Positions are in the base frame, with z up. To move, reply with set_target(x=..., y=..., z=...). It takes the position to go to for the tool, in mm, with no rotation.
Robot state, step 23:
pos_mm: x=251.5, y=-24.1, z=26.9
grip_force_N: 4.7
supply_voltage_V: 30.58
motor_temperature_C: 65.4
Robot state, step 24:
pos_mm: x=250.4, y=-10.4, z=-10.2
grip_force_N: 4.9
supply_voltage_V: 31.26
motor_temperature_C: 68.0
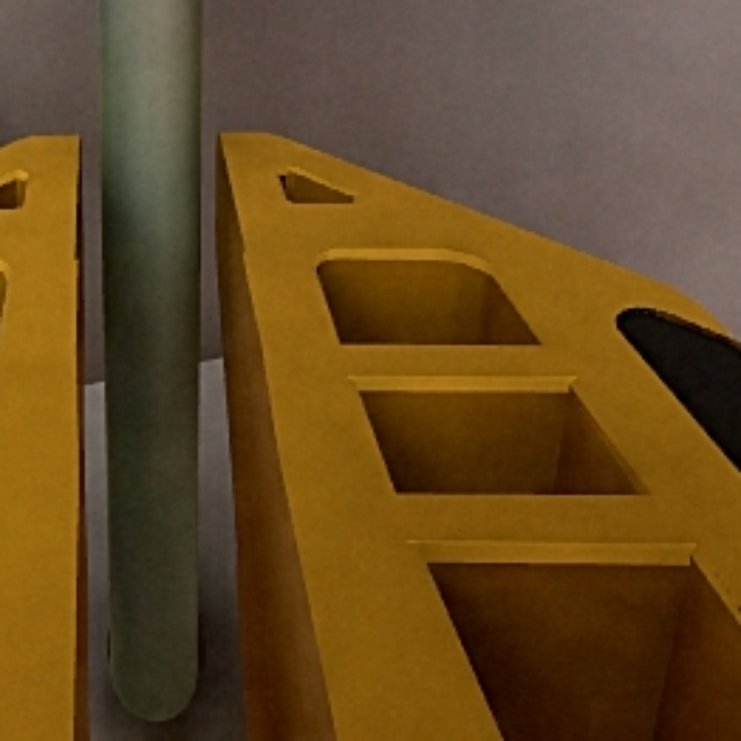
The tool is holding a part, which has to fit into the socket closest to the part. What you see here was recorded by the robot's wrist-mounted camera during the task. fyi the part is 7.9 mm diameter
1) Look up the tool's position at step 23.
x=251.5, y=-24.1, z=26.9

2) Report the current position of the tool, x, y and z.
x=250.4, y=-10.4, z=-10.2
